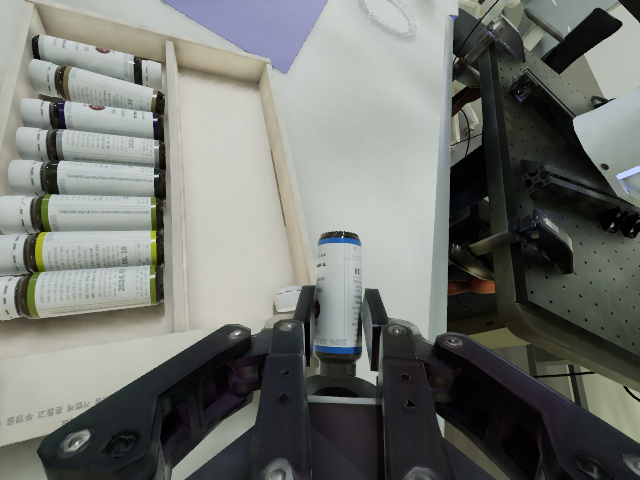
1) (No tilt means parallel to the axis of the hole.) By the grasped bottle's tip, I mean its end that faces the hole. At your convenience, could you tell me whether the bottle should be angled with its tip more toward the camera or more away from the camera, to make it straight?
Away
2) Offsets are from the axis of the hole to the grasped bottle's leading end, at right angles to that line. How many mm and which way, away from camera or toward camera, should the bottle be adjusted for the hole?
9.4 mm toward the camera.
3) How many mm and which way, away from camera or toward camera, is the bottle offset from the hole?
9.4 mm away from the camera.
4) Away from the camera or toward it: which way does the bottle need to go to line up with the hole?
toward
